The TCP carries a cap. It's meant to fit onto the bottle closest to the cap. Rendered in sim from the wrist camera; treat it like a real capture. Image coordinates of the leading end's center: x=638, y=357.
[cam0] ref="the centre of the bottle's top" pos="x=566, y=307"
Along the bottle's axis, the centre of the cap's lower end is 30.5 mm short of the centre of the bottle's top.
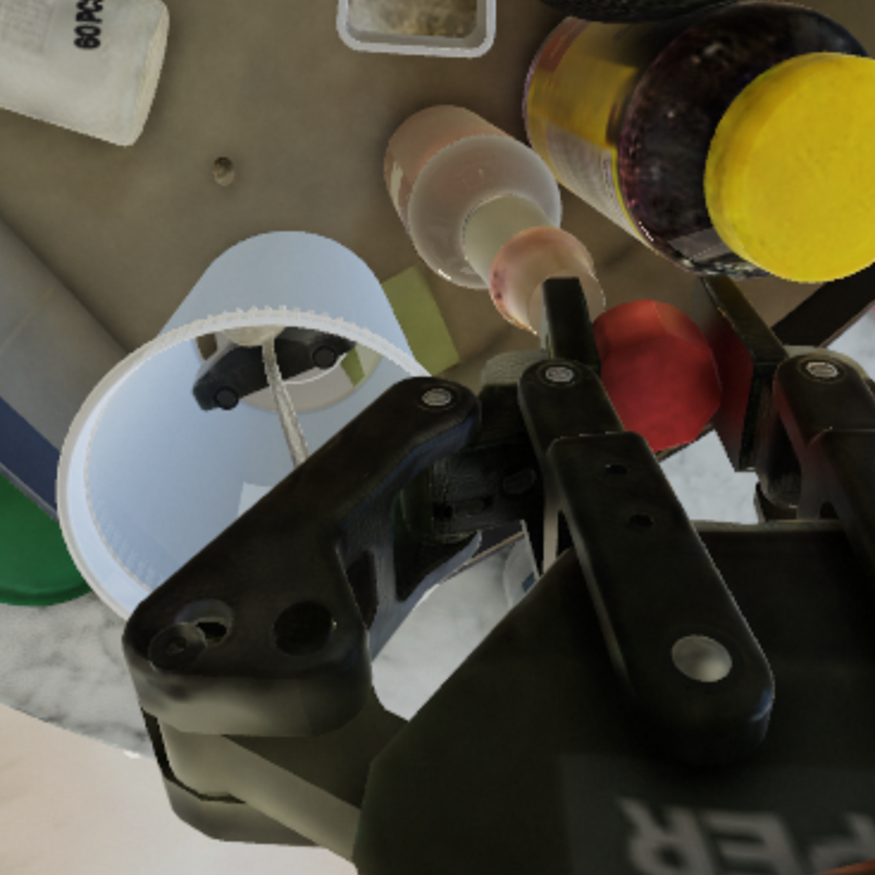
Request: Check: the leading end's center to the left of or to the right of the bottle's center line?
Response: right
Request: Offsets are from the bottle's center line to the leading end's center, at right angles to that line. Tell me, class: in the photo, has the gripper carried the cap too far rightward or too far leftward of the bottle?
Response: It has carried it too far rightward.
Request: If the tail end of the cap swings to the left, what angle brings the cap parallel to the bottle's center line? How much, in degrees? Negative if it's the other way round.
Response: -10.3
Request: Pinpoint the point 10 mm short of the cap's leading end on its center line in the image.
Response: x=648, y=384
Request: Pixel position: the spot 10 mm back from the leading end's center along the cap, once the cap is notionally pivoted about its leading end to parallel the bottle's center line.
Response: x=659, y=379
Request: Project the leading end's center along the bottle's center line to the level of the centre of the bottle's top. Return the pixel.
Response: x=588, y=304
